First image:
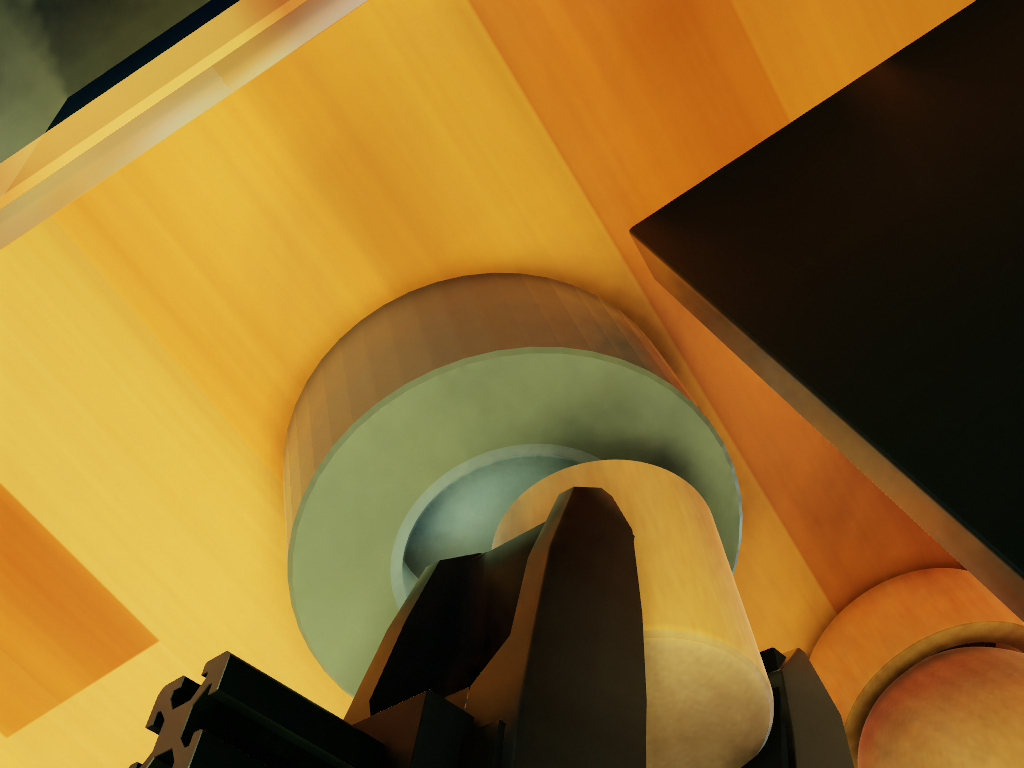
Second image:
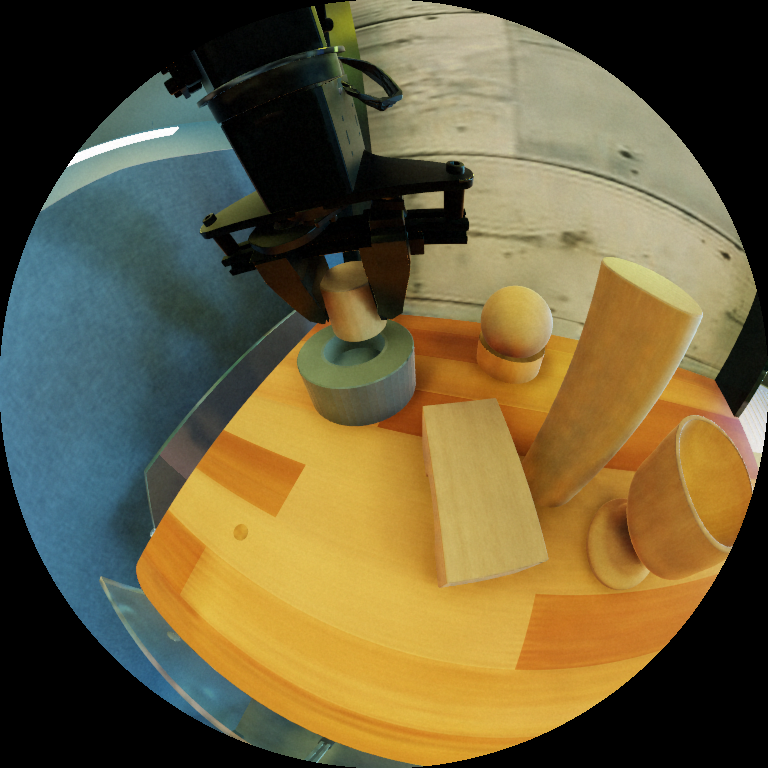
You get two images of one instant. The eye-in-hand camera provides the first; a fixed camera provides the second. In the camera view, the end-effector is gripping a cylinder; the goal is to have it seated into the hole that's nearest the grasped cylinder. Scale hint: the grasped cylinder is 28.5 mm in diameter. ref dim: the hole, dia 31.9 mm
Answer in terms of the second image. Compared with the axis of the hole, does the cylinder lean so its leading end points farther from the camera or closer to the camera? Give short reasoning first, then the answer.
If it were straight, the cylinder would be seen about 61° from end-on
It's seen about 52° from end-on
Its tail end leans 61 - 52 = 9° closer to the camera, so its leading end points farther from the camera
=> farther

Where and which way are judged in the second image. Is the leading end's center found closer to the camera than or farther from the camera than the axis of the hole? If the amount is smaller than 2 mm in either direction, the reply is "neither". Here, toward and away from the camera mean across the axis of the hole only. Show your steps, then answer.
The second image: leading end at (359, 323), hole at (353, 345)
The first image: leading end at (604, 551), hole at (523, 561)
Let g be the gap along the axis, d the offset away from the second image's camera, and s the offset to the right in the second image
s ≈ 5.4 mm
In the second image it looks 11.1 mm out along the axis: 0.83 g + 0.56 d - 0.01 s = 11.1
In the first image it looks 2.3 mm out along the axis: 0.58 g - 0.58 d + 0.57 s = 2.3
Solving: g = 7.5 mm, d = 8.8 mm
=> farther

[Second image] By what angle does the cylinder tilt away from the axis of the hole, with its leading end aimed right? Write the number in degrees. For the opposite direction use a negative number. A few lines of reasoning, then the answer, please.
Leading end at (359, 323)
20 mm back along its center line: (351, 291)
If it were straight, that would be at (353, 288)
The difference has a component of 2.0 px left
At about 2.09 px/mm, that's 2.0 / 2.09 = 1.0 mm
Its tail end leans asin(1.0 / 20) = 3° that way, so its leading end points right
=> 3
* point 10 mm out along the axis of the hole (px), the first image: (538, 605)
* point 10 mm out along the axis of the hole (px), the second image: (350, 329)
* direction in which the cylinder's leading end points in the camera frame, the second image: [0.13, 0.60, 0.79]
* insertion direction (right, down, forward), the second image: [0.11, 0.72, 0.68]
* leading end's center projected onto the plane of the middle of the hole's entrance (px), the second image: (362, 334)
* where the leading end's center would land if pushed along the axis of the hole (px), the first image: (589, 520)
